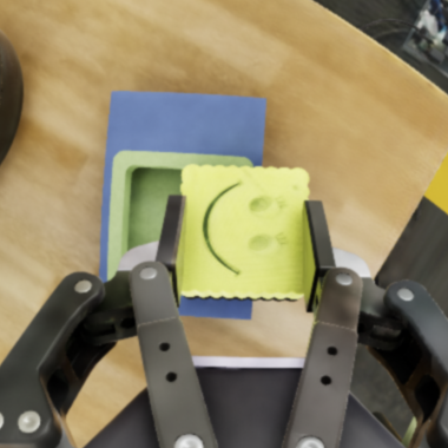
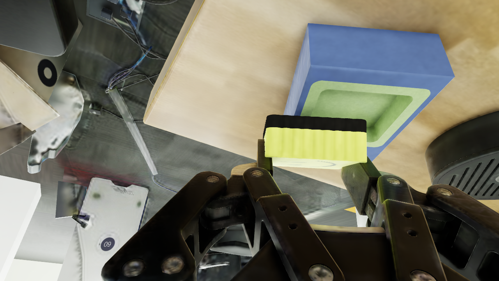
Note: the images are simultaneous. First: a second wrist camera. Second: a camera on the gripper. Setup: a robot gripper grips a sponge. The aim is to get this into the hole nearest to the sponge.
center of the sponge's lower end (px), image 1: (242, 241)
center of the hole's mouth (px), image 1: (178, 224)
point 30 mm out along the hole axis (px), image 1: (169, 228)
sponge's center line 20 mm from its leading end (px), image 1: (244, 227)
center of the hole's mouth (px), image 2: (352, 119)
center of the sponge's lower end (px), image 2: (308, 127)
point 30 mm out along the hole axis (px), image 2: (358, 163)
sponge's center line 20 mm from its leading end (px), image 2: (307, 161)
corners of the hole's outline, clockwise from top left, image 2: (322, 88), (416, 96), (375, 142), (301, 136)
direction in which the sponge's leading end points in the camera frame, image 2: [0.06, -0.98, 0.17]
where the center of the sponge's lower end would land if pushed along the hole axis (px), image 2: (307, 111)
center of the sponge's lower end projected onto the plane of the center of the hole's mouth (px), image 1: (241, 239)

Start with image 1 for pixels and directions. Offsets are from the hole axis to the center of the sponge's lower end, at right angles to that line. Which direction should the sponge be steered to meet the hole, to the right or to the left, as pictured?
It should be steered to the left.

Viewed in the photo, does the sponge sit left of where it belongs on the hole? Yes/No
No

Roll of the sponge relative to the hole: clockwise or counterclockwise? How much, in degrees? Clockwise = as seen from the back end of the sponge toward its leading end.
counterclockwise, 2°

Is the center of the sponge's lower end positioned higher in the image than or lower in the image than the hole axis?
lower

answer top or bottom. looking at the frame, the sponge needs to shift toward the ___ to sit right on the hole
top

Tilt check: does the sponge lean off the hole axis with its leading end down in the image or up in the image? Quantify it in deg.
down, 20°

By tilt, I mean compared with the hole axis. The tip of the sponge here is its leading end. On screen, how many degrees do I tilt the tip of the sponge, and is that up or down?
20°, up

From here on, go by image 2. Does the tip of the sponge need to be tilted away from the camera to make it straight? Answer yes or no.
yes

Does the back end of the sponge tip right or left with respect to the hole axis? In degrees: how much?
left, 5°

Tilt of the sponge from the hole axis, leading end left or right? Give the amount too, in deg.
right, 5°

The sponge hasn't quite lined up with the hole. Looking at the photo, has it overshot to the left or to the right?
It has overshot to the left.

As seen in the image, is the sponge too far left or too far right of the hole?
Too far left
